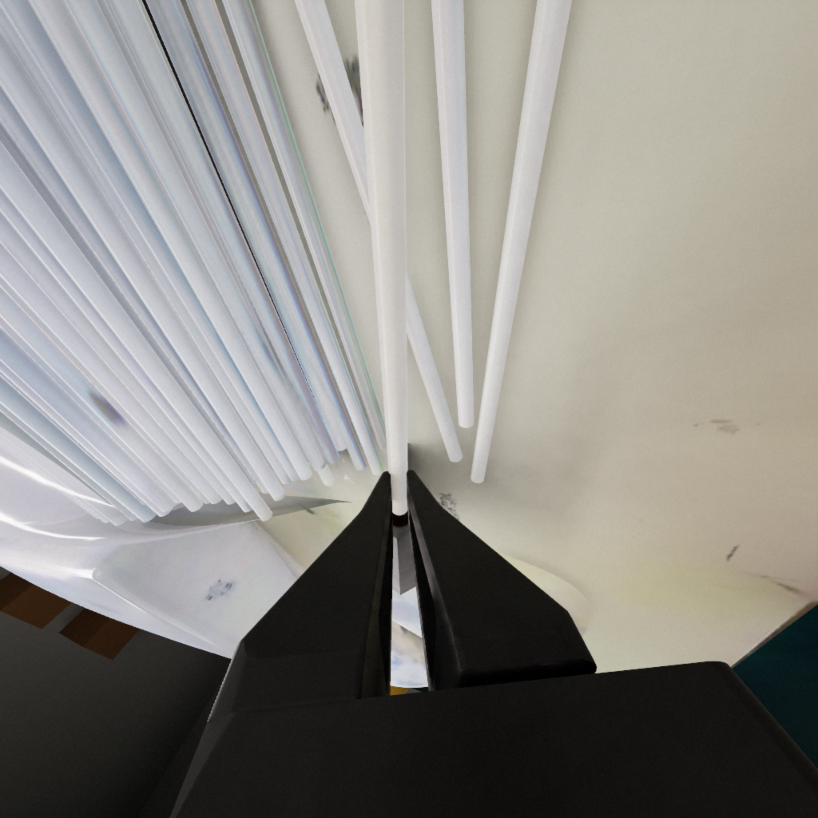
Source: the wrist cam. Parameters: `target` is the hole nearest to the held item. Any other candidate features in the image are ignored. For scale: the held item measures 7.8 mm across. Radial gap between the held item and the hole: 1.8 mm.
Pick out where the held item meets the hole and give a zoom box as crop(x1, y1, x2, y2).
crop(350, 470, 450, 570)
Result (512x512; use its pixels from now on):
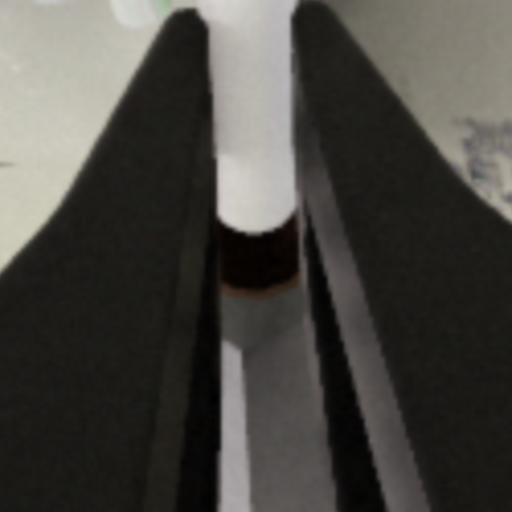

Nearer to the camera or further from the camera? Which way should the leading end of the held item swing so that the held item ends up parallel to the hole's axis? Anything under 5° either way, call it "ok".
ok

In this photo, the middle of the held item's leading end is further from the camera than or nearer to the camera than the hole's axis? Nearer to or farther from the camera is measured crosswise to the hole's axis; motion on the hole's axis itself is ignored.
Further

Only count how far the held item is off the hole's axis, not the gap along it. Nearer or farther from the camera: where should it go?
nearer
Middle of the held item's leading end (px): (255, 196)
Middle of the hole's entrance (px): (254, 232)
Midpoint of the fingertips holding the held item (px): (250, 63)
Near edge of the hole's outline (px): (256, 291)
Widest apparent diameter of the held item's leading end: 85 px
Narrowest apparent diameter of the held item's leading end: 74 px
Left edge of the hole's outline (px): (190, 236)
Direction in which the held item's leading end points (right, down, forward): [0.00, 0.80, 0.60]
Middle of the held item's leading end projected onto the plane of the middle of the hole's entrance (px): (256, 216)
